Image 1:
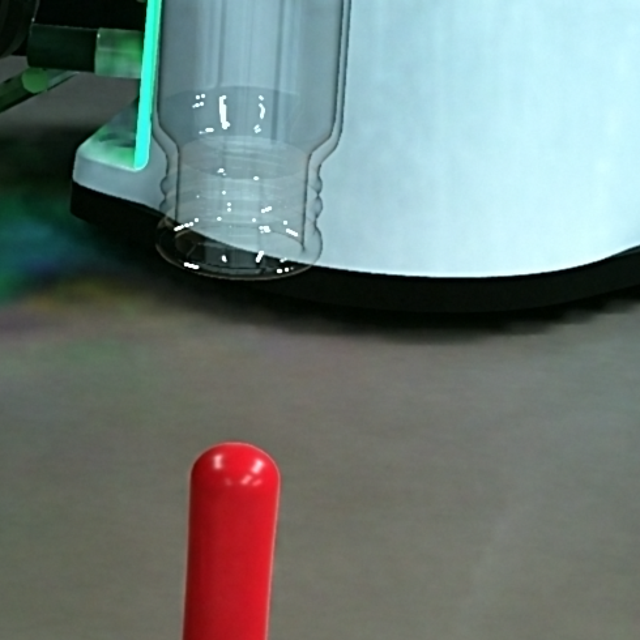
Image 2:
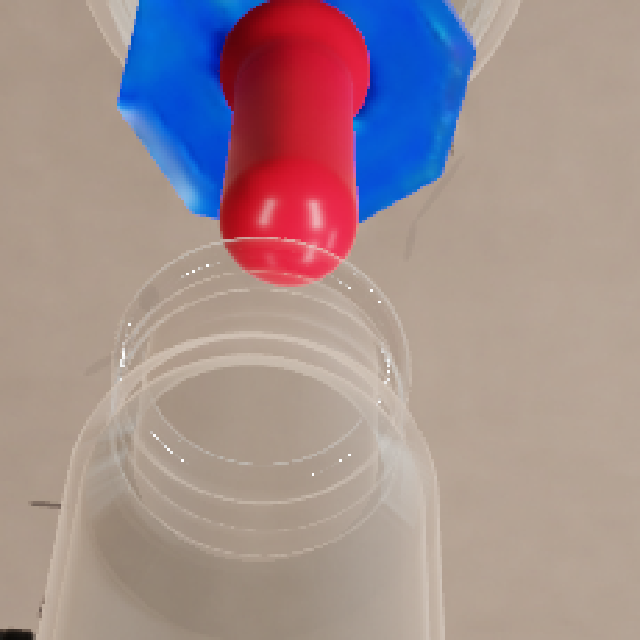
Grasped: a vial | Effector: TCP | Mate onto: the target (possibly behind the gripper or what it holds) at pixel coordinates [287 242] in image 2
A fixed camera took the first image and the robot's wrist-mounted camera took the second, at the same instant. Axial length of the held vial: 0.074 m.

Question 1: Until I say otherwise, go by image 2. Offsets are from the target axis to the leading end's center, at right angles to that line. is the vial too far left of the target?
yes
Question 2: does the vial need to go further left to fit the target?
no
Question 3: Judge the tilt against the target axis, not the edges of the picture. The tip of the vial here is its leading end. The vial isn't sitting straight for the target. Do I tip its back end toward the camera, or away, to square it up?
Toward
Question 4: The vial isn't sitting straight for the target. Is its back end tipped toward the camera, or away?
Away
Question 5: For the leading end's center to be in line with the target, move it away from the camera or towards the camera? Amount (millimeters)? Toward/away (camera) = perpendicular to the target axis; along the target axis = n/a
away, 2.9 mm
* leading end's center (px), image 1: (238, 251)
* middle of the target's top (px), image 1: (236, 447)
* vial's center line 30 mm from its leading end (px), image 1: (250, 46)
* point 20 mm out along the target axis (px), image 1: (245, 313)
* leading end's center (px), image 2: (261, 361)
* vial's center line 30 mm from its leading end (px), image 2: (245, 593)
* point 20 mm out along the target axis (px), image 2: (282, 347)
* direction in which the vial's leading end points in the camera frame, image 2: [0.01, -0.47, 0.88]
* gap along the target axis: 27.9 mm
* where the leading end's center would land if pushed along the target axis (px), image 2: (270, 212)
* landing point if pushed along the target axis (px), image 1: (225, 439)
